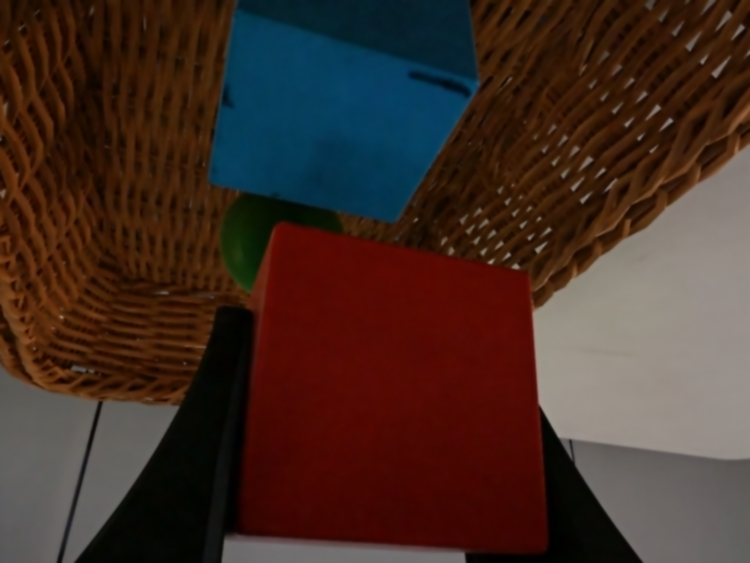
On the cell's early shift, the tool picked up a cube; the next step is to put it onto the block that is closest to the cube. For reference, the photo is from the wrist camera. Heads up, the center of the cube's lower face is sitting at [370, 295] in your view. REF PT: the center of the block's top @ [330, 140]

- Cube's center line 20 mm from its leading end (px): [364, 387]
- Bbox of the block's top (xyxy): [205, 10, 483, 227]
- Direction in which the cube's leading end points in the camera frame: [0.05, -0.90, 0.42]
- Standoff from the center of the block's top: 33 mm
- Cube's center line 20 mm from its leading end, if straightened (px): [369, 383]
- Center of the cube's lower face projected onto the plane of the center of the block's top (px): [371, 179]
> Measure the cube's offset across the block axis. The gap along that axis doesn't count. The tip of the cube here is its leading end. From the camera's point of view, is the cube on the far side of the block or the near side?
The far side
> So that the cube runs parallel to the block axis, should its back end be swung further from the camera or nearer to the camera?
Nearer
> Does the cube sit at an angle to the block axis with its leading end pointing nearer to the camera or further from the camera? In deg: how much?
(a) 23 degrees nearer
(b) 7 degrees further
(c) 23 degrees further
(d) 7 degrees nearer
d
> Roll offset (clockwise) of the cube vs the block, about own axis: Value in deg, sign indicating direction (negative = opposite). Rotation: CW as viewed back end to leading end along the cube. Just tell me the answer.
-1
